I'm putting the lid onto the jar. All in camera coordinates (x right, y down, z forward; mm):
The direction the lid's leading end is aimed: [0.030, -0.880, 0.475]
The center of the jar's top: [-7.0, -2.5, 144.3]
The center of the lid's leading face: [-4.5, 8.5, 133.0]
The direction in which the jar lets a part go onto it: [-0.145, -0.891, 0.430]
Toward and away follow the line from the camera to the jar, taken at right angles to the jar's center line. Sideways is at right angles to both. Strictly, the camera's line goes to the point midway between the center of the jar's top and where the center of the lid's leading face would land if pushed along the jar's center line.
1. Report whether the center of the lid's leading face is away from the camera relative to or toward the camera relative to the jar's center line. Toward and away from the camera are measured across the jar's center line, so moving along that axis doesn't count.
Toward
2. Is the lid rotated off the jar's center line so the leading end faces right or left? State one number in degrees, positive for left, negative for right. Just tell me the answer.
-10
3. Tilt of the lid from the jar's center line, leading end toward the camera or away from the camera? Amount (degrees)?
Away, 3 degrees
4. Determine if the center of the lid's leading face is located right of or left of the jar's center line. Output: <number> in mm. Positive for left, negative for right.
-0.4
